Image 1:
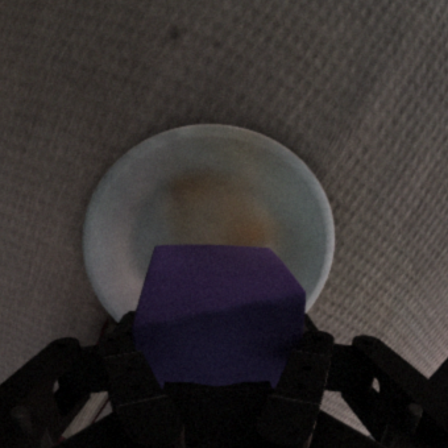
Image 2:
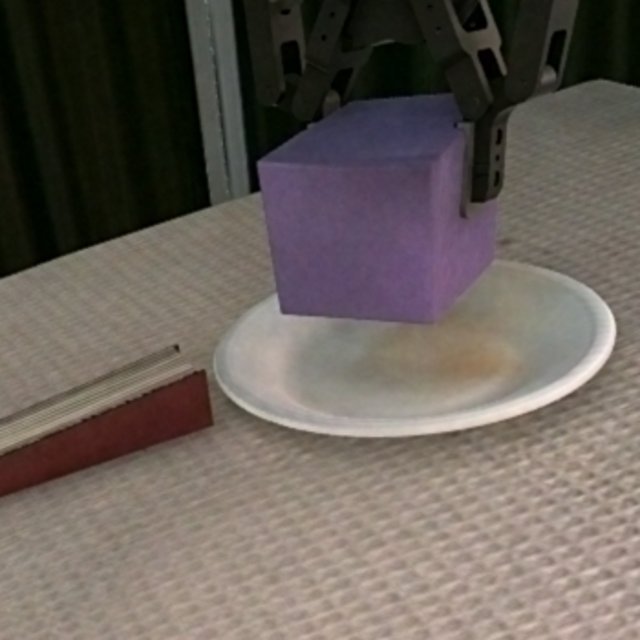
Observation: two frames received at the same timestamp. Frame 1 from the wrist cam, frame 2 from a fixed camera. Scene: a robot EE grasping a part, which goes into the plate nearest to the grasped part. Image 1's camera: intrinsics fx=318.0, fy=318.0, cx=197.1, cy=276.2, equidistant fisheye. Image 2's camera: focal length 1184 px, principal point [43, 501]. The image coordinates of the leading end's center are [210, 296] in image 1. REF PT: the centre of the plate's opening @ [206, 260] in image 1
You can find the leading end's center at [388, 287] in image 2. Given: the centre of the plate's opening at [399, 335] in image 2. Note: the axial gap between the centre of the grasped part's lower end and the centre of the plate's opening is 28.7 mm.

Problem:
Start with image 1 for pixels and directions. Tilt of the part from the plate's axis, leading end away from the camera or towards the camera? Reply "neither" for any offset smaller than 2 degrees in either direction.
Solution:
Towards
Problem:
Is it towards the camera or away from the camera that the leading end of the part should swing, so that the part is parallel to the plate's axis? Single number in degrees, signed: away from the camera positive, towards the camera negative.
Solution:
3
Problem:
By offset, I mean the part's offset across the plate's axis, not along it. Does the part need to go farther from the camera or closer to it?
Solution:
Closer to the camera, by 10 mm.
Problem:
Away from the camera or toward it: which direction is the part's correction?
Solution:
Toward the camera.
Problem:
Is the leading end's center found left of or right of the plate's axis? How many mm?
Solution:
Right, 1 mm
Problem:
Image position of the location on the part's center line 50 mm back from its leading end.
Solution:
[213, 357]
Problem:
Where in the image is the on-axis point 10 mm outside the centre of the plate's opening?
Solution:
[206, 267]
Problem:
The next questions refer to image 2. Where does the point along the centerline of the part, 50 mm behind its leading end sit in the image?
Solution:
[378, 179]
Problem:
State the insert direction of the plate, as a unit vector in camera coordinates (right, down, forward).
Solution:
[0.20, 0.82, 0.53]
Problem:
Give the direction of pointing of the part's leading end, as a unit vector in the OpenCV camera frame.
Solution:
[0.24, 0.79, 0.56]
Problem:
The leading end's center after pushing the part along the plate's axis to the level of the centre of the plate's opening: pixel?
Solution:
[391, 345]
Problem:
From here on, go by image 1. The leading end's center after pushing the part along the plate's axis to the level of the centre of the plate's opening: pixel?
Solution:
[209, 274]
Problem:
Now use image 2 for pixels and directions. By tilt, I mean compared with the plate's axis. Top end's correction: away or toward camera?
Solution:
away
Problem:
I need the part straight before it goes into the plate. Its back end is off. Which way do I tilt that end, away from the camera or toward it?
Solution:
Away from the camera.
